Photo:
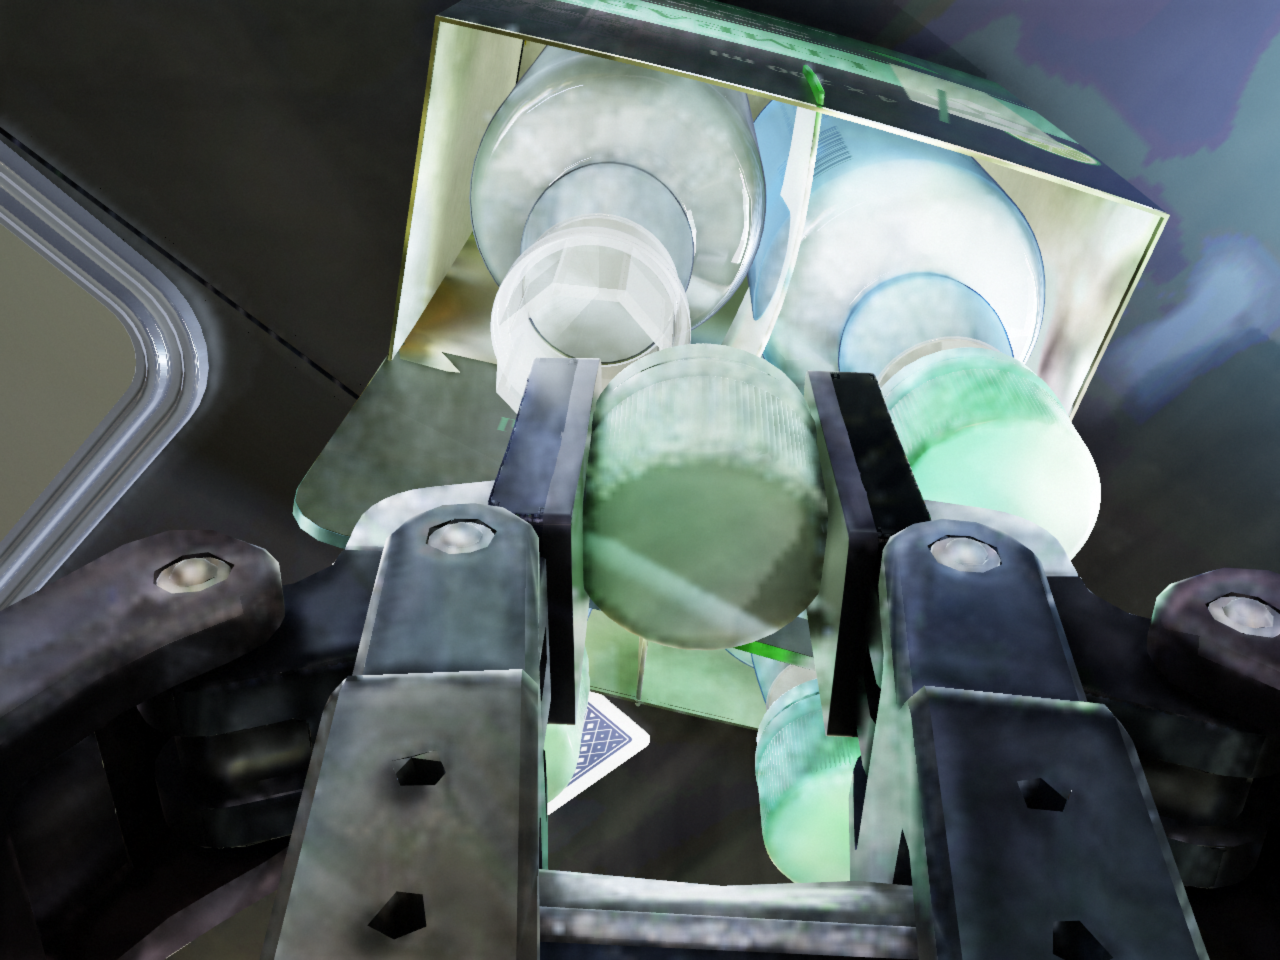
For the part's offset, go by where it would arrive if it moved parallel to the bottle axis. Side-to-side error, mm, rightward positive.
14 mm

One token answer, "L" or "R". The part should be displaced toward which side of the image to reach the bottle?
L

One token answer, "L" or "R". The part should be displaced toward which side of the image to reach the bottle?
L

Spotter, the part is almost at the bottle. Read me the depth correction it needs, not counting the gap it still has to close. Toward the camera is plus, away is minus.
+5 mm

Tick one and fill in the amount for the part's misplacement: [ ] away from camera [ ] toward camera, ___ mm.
Away from camera, 5 mm

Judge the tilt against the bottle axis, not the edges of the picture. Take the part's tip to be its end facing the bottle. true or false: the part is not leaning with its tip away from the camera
true

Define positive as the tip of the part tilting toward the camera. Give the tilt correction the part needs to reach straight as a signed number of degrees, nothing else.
-5
